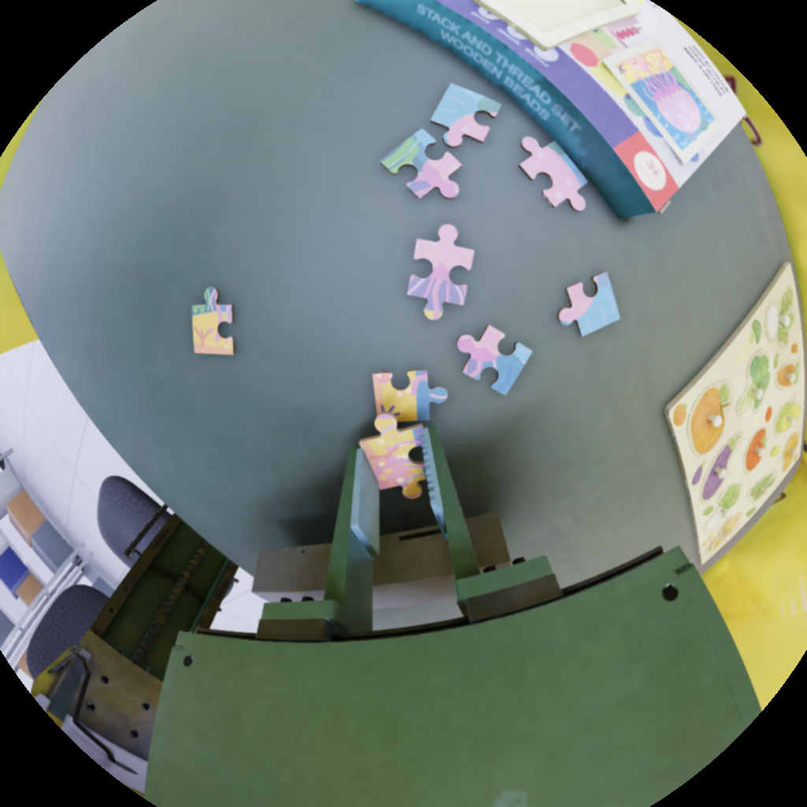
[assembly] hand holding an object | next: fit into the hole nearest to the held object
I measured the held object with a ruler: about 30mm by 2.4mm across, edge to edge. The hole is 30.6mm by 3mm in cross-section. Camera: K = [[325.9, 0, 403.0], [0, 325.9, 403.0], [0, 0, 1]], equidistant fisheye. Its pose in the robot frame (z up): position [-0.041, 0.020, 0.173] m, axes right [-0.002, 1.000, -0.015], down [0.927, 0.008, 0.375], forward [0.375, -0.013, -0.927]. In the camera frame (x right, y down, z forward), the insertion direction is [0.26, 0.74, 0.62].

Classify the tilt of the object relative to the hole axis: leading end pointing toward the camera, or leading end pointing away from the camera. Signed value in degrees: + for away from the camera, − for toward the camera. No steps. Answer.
-12.8
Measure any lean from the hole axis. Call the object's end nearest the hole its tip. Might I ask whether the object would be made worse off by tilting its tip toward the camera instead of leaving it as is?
Yes
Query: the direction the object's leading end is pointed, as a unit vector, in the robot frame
[0.95, 0.29, -0.08]
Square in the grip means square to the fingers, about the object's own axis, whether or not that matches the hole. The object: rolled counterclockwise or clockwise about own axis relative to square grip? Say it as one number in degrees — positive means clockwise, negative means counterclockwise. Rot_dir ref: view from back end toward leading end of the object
1.1
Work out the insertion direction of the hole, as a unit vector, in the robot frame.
[0.92, 0.26, -0.30]
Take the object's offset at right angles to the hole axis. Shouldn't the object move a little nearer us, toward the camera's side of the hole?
Yes
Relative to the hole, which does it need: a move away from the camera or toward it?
toward
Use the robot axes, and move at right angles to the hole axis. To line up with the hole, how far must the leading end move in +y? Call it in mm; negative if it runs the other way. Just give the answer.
0.2
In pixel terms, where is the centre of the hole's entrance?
[425, 533]
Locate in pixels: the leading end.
[414, 496]
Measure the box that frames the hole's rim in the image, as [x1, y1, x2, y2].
[398, 525, 452, 541]
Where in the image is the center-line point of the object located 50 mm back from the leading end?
[383, 415]
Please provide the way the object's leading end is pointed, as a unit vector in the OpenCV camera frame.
[0.29, 0.86, 0.43]
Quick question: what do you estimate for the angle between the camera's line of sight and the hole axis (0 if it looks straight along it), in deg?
29.0°
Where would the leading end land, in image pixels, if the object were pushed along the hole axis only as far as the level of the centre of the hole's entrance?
[424, 518]
